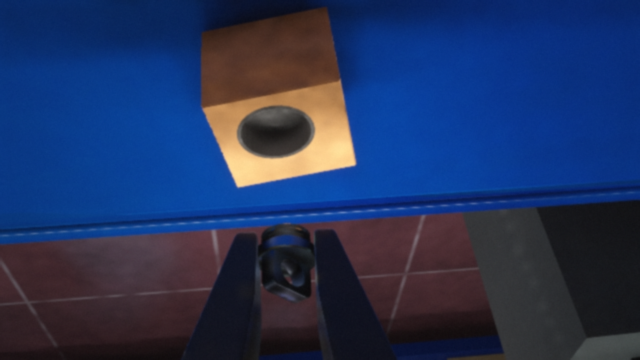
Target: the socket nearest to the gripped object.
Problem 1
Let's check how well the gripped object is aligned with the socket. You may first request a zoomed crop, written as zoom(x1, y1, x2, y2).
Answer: zoom(140, 20, 480, 360)
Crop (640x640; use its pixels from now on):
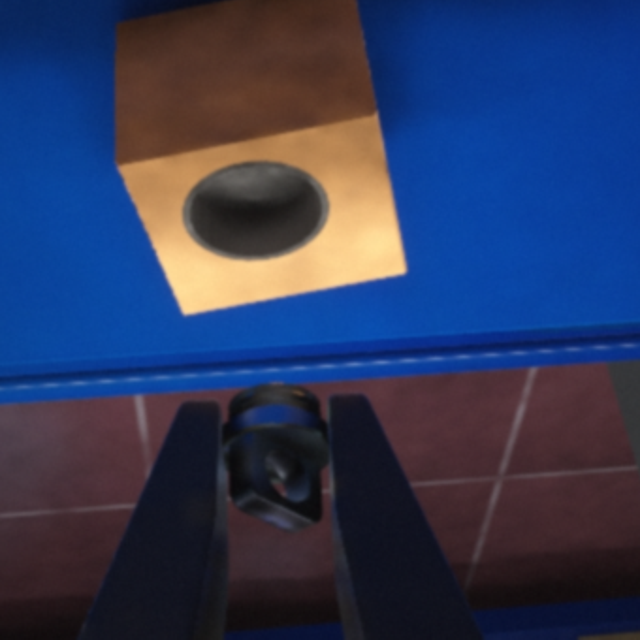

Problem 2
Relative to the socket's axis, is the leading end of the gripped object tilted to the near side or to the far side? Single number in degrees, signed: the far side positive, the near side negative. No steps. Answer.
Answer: 0

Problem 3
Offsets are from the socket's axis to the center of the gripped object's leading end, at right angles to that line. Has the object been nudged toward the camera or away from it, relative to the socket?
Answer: Toward it

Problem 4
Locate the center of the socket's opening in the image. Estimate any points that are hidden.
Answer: (256, 213)

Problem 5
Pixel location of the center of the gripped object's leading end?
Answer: (274, 406)

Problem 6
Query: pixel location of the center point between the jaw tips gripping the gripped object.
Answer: (264, 418)

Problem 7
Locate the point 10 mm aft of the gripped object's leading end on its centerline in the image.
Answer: (276, 486)

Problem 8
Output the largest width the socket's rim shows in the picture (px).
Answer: 133 px

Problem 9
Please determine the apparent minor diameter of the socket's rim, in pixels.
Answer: 89 px

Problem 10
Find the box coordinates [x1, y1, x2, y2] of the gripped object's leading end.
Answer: [228, 380, 320, 430]

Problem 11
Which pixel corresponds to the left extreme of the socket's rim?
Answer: (189, 218)

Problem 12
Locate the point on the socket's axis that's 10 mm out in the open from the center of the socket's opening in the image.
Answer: (261, 273)

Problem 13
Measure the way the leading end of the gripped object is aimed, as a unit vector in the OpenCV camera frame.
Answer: [-0.05, -0.79, 0.61]

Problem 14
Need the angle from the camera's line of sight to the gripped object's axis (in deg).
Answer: 57 deg

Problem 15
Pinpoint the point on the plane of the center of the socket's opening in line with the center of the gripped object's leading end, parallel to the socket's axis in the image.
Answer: (256, 202)

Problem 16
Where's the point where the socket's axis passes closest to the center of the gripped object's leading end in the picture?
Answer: (274, 415)

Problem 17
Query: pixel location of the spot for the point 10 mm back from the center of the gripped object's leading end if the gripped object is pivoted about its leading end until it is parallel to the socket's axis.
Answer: (281, 486)

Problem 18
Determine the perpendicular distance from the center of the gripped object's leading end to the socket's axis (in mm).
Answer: 1.9 mm

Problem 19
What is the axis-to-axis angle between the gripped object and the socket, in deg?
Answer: 3 deg
